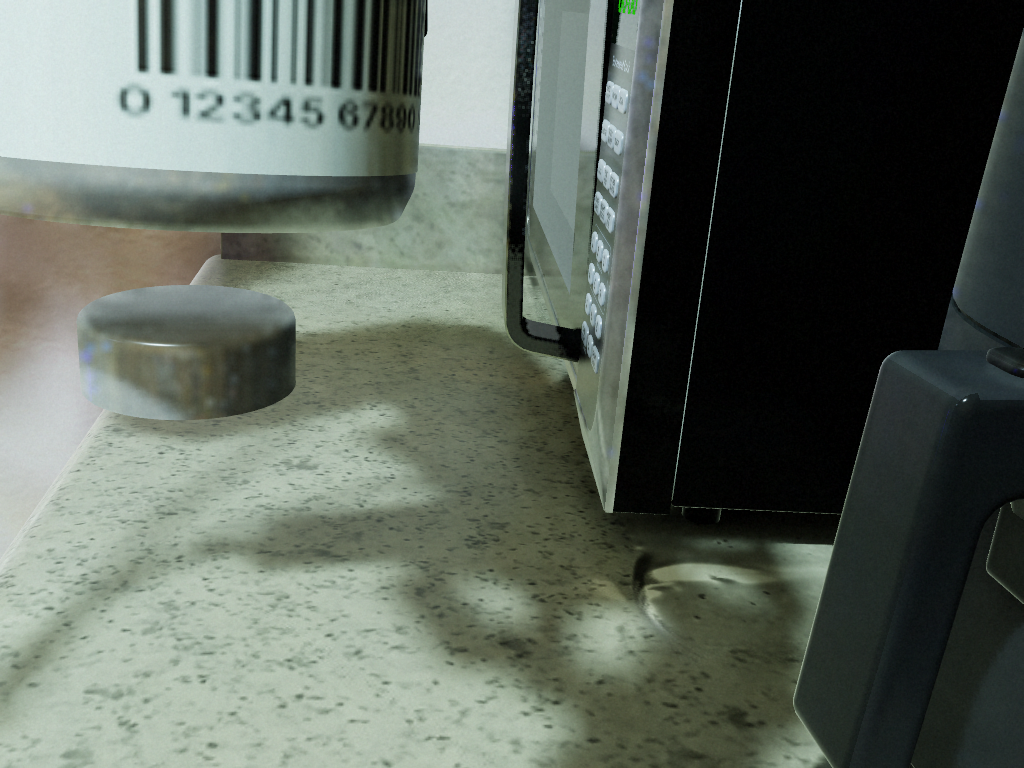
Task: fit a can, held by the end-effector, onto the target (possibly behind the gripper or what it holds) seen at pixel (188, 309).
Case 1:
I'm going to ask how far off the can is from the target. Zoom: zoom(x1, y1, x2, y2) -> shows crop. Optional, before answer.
zoom(0, 0, 540, 540)
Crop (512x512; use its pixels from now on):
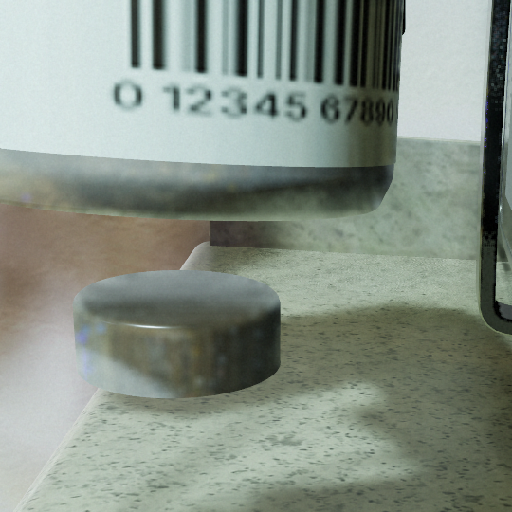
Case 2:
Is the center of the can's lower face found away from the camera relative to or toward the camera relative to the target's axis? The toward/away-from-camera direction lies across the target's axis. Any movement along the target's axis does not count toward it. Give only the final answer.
Toward
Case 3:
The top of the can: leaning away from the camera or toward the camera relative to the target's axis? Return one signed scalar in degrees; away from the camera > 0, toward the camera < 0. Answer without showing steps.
+6.0
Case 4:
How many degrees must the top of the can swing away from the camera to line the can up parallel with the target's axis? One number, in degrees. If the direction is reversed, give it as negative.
-6.0
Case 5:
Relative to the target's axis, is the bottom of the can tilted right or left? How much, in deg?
1.3 degrees left
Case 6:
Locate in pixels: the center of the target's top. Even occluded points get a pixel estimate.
[179, 293]
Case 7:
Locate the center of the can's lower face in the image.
[179, 197]
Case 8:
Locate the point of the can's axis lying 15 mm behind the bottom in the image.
[179, 71]
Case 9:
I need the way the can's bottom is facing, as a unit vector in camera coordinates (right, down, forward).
[-0.07, 0.97, 0.24]
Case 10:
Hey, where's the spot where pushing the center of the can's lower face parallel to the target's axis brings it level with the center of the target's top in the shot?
[181, 299]
